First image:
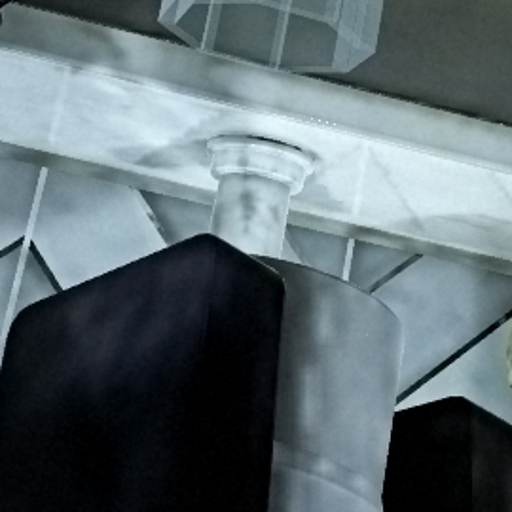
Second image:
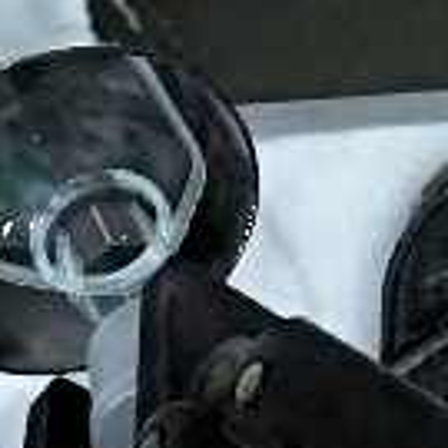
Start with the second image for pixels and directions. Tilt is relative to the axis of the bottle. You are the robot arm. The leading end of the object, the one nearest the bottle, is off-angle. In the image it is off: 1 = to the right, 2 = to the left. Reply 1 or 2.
1
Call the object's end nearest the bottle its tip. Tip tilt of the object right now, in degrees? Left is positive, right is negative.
-12°
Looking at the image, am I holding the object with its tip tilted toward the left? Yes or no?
No
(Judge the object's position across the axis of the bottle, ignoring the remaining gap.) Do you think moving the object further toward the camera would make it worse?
Yes
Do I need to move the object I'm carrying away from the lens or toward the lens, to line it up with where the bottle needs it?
I need to move it away from the lens.
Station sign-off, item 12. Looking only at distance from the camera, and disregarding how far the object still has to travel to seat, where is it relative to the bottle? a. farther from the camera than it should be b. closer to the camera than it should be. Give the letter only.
b
